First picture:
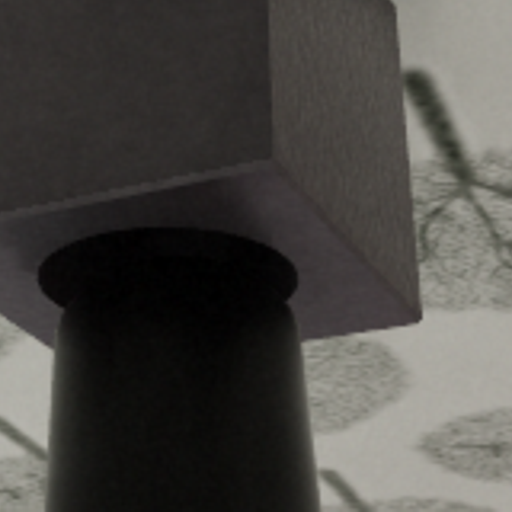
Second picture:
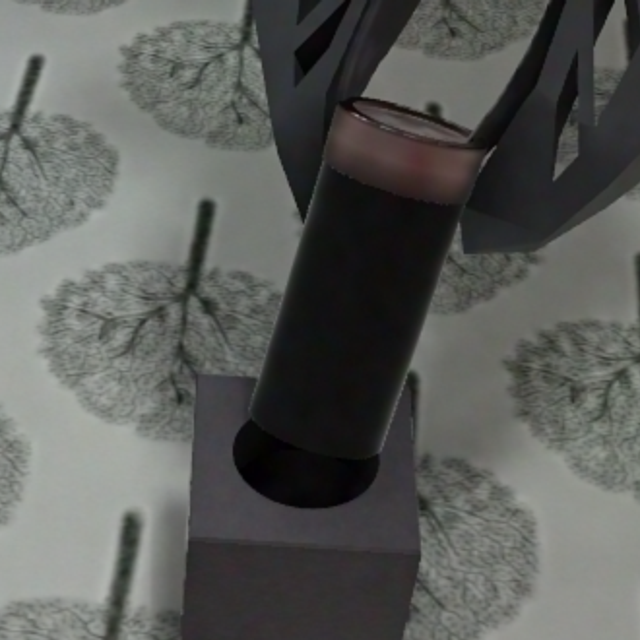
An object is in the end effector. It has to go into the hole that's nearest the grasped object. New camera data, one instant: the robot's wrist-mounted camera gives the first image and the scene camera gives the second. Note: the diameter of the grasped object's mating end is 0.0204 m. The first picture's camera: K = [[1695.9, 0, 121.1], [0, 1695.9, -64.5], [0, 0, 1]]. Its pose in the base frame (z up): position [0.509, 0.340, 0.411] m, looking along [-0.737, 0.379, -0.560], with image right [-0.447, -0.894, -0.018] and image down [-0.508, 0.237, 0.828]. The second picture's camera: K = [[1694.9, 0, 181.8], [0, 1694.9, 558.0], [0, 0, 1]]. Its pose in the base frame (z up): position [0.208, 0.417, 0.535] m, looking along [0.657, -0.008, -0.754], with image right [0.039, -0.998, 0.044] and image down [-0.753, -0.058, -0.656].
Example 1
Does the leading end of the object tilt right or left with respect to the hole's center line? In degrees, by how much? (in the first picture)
left, 1°
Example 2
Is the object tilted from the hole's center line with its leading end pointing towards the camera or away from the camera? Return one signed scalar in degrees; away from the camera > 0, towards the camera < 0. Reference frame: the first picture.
+25
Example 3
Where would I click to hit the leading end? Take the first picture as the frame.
[177, 349]
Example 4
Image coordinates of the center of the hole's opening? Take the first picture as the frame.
[167, 281]
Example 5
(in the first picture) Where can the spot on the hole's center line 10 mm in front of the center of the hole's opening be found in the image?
[167, 397]
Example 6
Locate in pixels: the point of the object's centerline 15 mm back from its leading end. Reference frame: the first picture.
[181, 494]
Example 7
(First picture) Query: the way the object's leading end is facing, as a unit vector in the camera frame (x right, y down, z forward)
[0.01, -0.51, 0.86]
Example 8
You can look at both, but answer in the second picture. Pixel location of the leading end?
[315, 427]
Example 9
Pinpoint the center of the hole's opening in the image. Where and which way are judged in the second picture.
[306, 454]
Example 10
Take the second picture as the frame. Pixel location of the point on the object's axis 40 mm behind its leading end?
[399, 163]
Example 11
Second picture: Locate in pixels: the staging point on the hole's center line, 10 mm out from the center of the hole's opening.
[312, 406]
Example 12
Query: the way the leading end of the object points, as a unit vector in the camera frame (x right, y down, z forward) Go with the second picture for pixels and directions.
[-0.25, 0.87, 0.43]
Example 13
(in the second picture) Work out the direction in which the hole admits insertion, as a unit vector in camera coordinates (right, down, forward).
[-0.04, 0.66, 0.75]
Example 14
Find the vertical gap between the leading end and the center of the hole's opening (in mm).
6.0 mm
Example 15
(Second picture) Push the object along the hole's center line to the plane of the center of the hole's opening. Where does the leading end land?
[311, 456]
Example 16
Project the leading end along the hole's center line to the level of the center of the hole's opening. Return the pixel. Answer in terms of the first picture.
[177, 280]
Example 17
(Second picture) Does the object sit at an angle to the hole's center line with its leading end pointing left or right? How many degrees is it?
left, 9°
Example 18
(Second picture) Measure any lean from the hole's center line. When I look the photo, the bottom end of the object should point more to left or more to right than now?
right
